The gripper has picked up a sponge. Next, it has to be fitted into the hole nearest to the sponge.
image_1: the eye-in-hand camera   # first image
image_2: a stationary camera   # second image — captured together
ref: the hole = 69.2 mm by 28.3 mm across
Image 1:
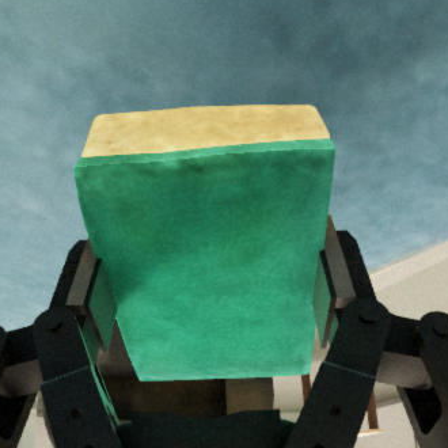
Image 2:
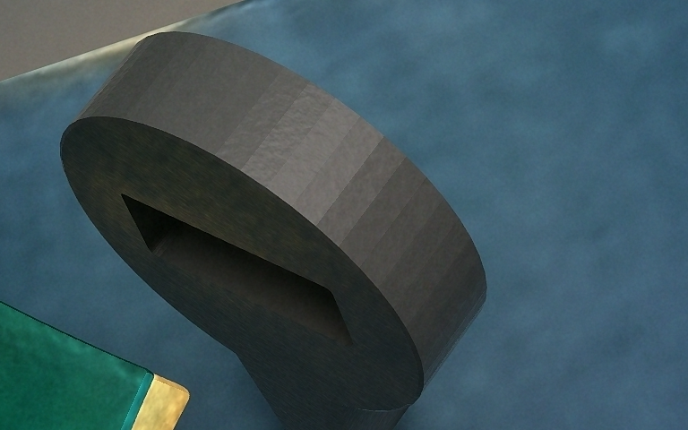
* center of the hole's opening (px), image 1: (152, 391)
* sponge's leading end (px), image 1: (222, 354)
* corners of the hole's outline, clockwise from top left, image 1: (85, 363), (224, 361), (227, 418), (82, 419)
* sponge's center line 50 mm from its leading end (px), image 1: (213, 267)
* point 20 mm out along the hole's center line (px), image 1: (144, 383)
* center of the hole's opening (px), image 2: (237, 270)
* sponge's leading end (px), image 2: (73, 333)
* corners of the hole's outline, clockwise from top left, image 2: (119, 192), (331, 290), (356, 351), (150, 253)
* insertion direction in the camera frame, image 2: [0.56, -0.74, 0.38]
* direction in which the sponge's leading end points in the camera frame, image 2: [0.44, -0.89, 0.12]
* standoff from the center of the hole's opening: 32.3 mm
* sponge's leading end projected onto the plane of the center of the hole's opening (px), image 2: (145, 242)
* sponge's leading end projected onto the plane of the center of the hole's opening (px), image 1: (224, 372)
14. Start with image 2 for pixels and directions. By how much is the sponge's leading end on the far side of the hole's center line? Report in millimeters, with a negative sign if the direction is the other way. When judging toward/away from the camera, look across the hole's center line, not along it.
26.3
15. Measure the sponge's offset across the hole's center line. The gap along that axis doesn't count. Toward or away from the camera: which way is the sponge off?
Away from the camera
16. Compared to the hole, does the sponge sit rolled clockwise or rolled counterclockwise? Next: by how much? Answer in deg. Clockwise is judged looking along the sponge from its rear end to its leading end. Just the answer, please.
clockwise, 1°
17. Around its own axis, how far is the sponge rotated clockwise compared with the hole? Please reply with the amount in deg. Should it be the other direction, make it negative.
1
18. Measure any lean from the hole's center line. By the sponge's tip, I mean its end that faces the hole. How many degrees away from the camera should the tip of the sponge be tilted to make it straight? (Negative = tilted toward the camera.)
15°
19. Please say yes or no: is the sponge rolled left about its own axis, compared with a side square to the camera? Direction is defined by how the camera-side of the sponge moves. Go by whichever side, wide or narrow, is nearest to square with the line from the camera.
yes
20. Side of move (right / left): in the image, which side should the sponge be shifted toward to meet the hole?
Right
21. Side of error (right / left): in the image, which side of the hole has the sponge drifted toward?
Left
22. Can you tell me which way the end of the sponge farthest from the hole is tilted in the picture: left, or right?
Right
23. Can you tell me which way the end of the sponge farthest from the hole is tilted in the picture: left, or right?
Right
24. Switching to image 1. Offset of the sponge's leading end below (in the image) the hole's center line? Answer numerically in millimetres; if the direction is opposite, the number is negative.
-9.9
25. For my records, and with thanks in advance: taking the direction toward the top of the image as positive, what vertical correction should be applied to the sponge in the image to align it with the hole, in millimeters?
-9.9 mm
